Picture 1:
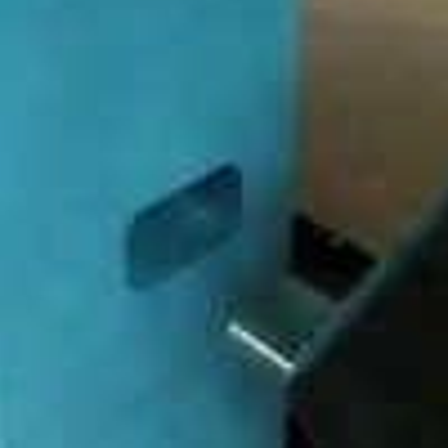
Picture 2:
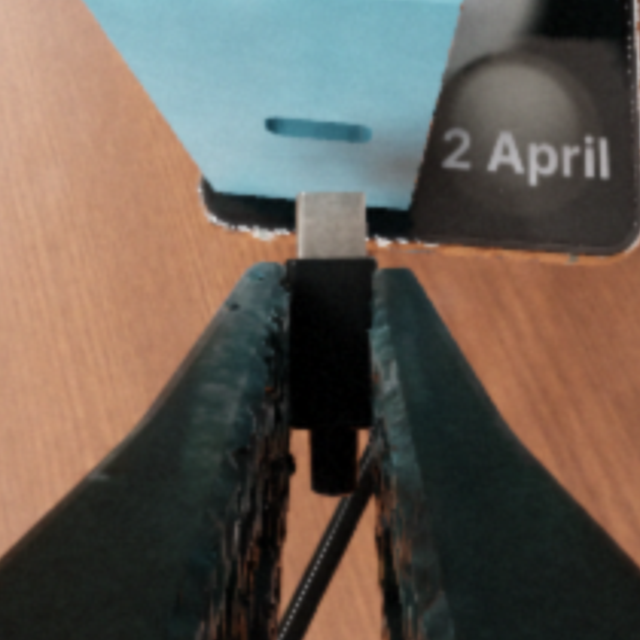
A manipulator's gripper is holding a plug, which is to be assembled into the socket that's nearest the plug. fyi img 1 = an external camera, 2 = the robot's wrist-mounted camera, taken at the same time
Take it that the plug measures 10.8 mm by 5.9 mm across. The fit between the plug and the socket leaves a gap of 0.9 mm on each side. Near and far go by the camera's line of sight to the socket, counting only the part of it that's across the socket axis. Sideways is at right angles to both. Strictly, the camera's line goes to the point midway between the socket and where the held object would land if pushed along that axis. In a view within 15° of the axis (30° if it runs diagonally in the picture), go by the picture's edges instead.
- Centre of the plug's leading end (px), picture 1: [257, 306]
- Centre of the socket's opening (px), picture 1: [185, 226]
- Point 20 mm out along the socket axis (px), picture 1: [397, 359]
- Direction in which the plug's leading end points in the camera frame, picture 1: [-0.73, -0.38, 0.56]
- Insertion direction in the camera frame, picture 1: [-0.65, -0.31, 0.69]
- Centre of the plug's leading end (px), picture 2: [330, 192]
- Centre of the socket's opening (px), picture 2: [318, 130]
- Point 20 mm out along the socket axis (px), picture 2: [298, 311]
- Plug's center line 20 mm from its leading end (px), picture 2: [332, 375]
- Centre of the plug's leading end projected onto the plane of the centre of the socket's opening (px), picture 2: [335, 144]
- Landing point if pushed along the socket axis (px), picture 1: [203, 271]
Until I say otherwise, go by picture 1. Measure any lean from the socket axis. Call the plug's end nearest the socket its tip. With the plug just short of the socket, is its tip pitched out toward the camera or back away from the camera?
Out toward the camera
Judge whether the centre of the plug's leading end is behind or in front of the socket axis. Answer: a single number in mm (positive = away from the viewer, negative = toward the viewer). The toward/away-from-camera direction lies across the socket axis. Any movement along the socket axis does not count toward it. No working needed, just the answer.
5.2
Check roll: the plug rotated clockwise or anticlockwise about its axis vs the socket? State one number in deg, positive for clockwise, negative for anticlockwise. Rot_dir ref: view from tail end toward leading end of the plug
-1
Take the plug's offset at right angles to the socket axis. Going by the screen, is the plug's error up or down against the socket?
The error is down on the screen.
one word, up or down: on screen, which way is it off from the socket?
down
